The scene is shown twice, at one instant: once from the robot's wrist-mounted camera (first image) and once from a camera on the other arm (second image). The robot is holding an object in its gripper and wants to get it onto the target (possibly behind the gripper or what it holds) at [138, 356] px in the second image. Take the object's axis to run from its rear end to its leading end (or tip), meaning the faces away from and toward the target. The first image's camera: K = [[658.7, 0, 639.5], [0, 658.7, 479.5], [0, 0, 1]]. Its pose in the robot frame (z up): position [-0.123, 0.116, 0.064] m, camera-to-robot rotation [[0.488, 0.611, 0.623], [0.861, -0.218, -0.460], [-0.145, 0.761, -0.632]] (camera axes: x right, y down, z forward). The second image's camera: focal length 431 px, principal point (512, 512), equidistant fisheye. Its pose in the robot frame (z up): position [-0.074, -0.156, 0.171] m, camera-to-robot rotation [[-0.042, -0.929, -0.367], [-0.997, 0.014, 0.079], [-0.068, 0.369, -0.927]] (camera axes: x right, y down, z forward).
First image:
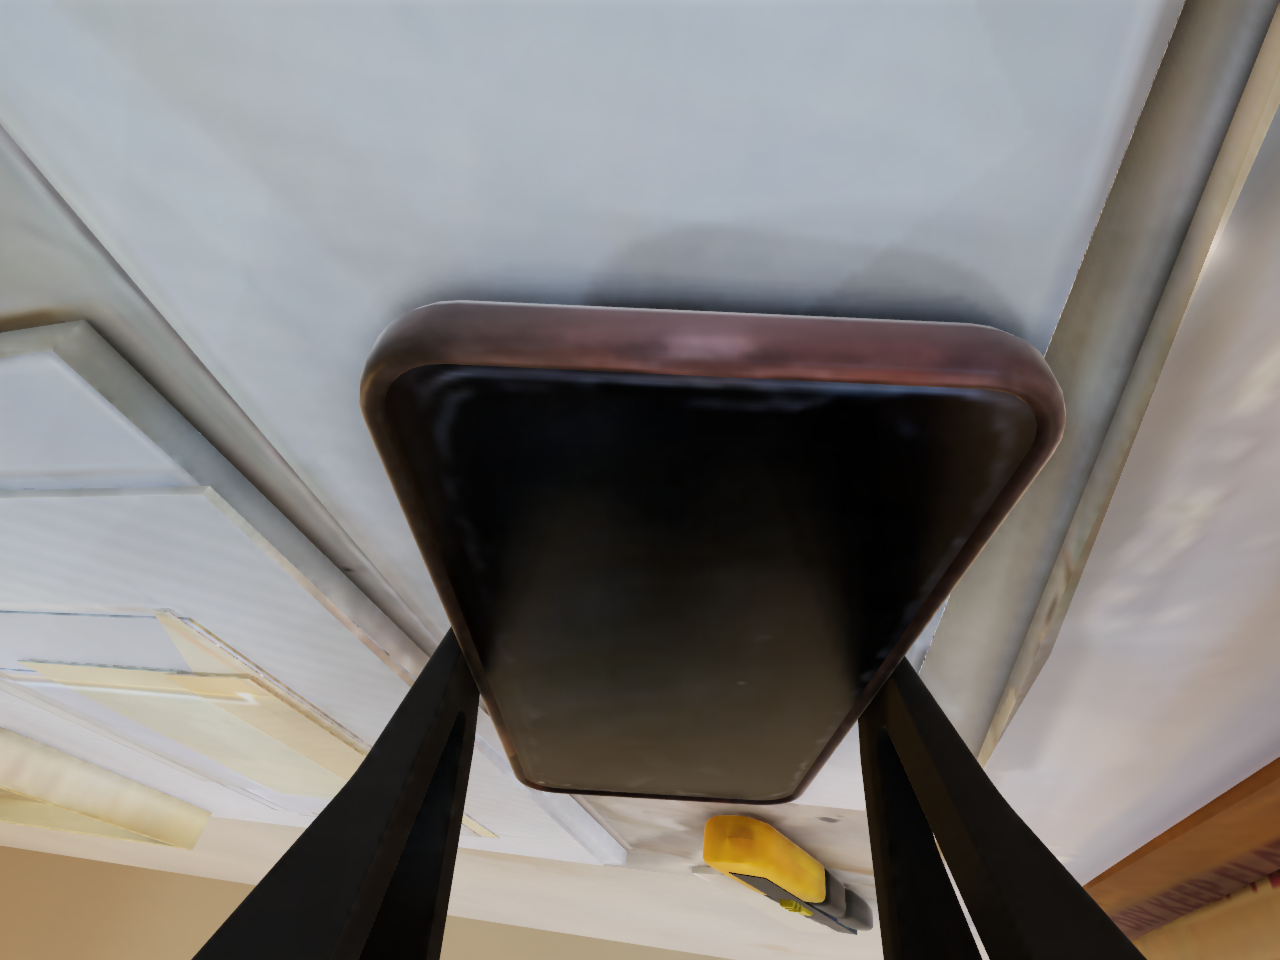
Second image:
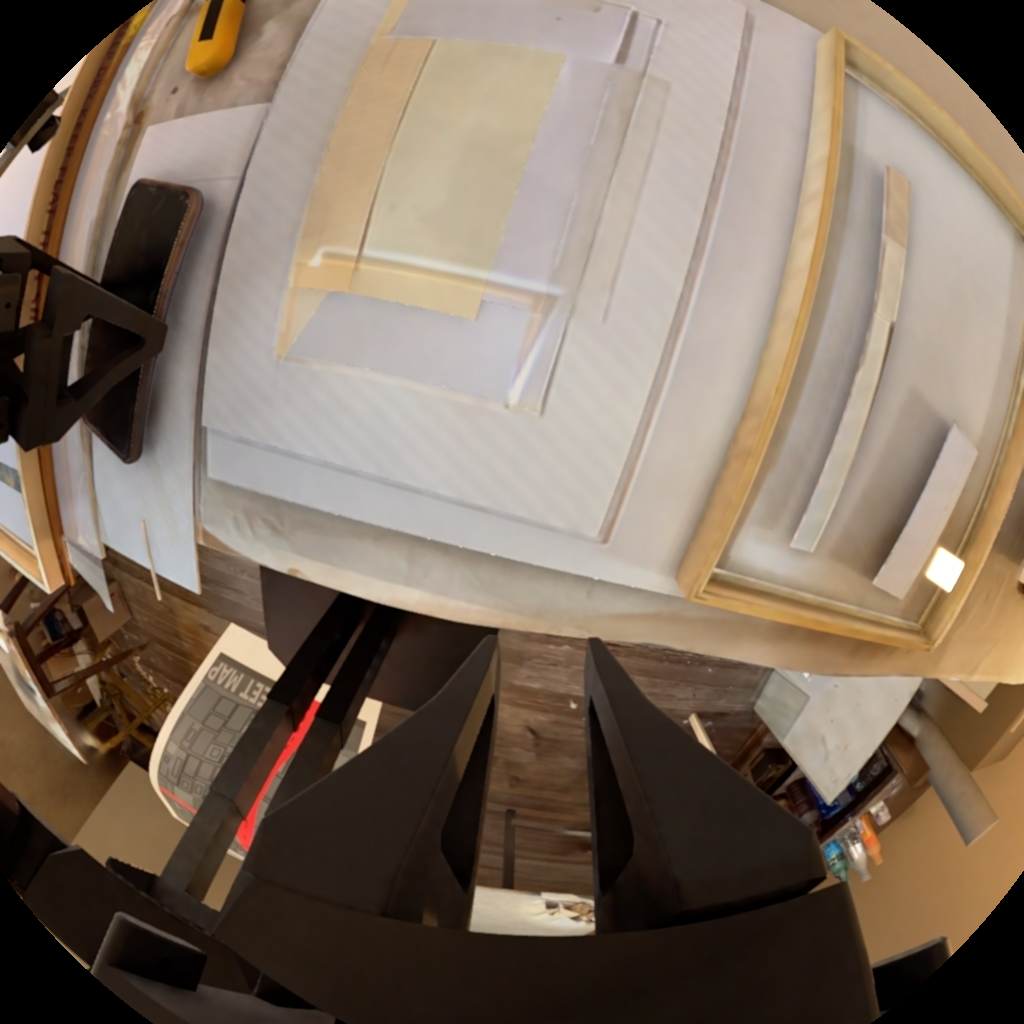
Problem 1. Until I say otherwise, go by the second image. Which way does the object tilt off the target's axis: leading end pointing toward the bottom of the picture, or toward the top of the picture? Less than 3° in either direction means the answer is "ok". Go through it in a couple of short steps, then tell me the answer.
Leading end at (131, 318)
10 mm back along its center line: (117, 319)
If it were straight, that would be at (118, 319)
The difference has a component of 0.4 px toward the top of the picture
At about 1.86 px/mm, that's 0.4 / 1.86 = 0.2 mm
Its rear end leans asin(0.2 / 10) = 1° that way, so its leading end points toward the bottom of the picture
=> ok
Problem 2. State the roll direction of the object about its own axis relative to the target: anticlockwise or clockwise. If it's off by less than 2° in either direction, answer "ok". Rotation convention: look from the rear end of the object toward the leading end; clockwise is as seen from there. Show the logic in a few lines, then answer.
Across its leading end, its midline runs from (113, 439) to (175, 185)
Matched to the target, that would run from (124, 447) to (162, 185)
So it's rolled about 11° clockwise
=> clockwise
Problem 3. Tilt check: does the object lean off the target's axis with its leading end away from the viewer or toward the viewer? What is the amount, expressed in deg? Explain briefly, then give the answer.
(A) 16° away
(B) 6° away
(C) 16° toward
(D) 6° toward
If it were straight, the object would be seen about 53° from end-on
It's seen about 59° from end-on
Its rear end leans 59 - 53 = 6° away from the viewer, so its leading end points toward the viewer
=> D
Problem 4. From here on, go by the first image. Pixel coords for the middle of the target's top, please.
(635, 554)
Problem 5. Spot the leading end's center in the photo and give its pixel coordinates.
(673, 640)
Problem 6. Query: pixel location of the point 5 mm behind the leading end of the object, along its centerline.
(672, 665)
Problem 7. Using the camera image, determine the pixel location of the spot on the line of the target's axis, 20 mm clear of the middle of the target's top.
(615, 664)
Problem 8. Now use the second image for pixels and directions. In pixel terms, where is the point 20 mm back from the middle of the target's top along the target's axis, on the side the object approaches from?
(111, 361)
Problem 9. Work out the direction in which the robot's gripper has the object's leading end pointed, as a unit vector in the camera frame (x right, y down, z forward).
[0.15, -0.33, 0.93]
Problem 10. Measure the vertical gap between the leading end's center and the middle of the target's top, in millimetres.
4.9 mm
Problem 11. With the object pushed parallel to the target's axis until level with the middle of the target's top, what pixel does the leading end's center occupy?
(138, 318)
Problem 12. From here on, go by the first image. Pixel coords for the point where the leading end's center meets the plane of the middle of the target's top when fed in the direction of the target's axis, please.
(675, 617)
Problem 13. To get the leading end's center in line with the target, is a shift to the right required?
no
